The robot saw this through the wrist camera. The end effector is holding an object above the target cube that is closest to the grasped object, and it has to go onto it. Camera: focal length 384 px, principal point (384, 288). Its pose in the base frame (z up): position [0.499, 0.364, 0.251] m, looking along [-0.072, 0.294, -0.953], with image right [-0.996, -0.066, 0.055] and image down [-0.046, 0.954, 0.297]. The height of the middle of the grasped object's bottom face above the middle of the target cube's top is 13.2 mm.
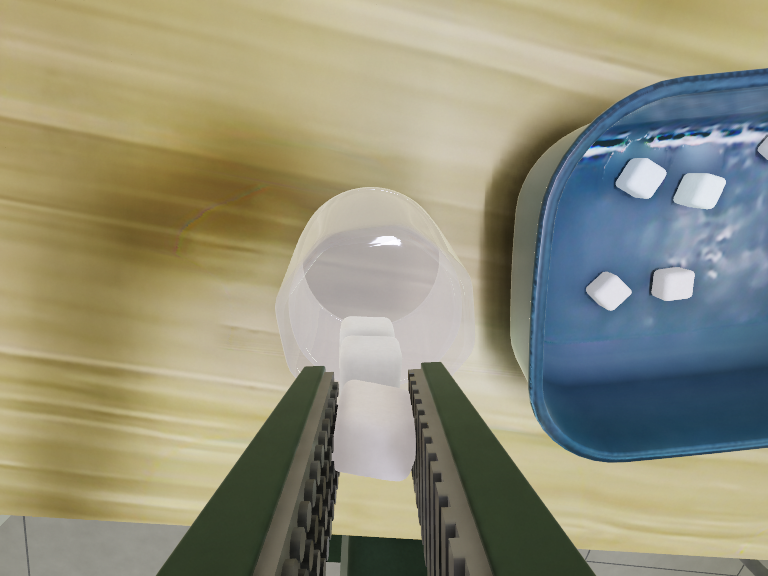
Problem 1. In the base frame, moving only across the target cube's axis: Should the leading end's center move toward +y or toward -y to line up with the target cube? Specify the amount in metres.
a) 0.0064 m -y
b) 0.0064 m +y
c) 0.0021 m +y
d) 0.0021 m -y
c
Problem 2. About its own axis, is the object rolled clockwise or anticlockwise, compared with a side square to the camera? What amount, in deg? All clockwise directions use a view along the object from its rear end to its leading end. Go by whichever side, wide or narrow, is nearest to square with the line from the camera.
clockwise, 14°
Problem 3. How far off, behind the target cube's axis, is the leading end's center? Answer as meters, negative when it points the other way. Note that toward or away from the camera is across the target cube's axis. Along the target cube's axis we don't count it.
-0.0021
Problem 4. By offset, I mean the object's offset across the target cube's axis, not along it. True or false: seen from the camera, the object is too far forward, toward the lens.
True
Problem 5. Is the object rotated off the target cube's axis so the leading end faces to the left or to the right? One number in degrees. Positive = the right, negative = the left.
1
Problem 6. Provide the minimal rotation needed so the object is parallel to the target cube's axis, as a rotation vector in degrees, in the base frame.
[-1, -2, 0]
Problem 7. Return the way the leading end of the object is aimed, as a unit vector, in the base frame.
[-0.03, 0.02, -1.00]
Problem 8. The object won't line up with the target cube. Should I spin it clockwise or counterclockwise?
Spin it 10° counterclockwise.
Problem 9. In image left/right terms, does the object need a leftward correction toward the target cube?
Yes
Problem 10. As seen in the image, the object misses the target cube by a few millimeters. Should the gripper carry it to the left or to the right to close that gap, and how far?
To the left, 0.7 mm
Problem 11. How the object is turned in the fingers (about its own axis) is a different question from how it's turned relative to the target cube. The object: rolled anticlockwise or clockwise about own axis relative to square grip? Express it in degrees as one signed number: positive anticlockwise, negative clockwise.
-15
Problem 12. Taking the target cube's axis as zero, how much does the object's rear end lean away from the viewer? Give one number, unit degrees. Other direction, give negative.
-1
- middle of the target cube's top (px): (370, 381)
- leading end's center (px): (374, 404)
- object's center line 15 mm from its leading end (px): (375, 450)
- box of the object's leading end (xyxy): [335, 373, 415, 434]
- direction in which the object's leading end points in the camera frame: [-0.03, -0.27, 0.96]
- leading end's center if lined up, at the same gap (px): (372, 413)
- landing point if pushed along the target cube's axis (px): (373, 374)
